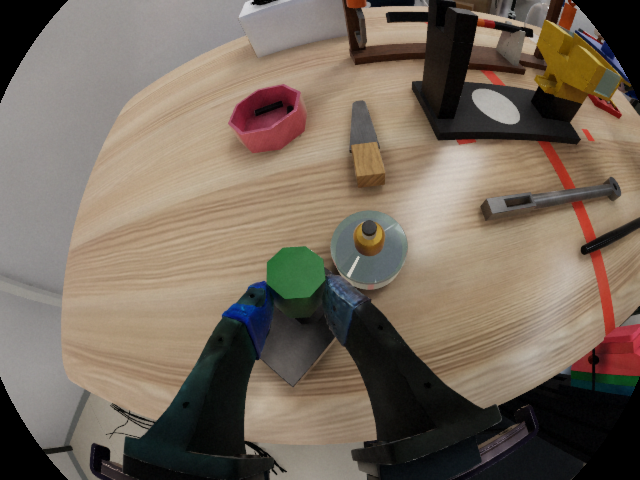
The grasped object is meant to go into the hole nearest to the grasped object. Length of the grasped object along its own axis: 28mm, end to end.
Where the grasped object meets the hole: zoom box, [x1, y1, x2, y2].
[240, 260, 340, 360]
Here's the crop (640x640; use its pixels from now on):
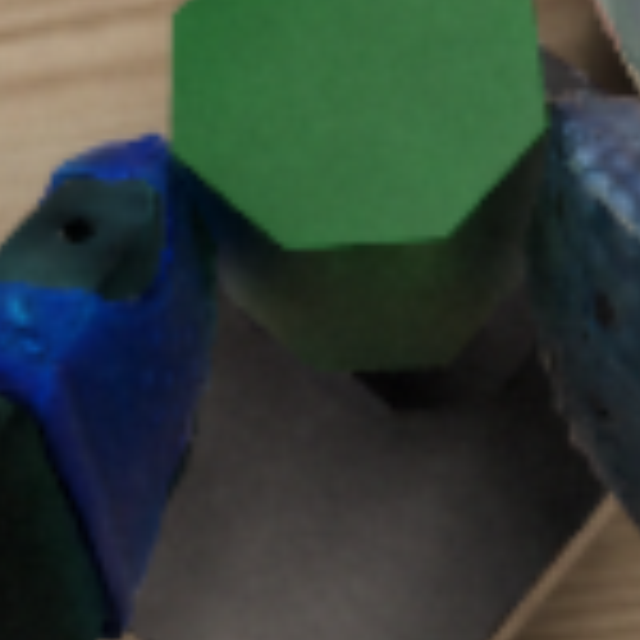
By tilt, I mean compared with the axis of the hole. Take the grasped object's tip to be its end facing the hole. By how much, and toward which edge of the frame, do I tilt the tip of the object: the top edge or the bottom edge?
19° toward the top edge
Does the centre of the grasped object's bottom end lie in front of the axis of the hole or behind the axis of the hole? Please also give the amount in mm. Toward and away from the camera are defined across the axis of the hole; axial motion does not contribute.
Behind, 0.1 mm
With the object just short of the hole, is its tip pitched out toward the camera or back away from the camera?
Back away from the camera
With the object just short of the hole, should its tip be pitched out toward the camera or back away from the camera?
Out toward the camera
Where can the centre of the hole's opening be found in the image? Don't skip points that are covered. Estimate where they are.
(403, 243)
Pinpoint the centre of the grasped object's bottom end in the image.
(372, 228)
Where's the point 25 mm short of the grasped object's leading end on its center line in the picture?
(357, 90)
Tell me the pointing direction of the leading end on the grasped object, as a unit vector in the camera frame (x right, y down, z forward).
[-0.04, 0.57, 0.82]
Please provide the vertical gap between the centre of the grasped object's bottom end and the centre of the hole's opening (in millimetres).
9.4 mm
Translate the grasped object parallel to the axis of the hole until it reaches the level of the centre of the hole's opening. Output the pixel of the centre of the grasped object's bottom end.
(402, 240)
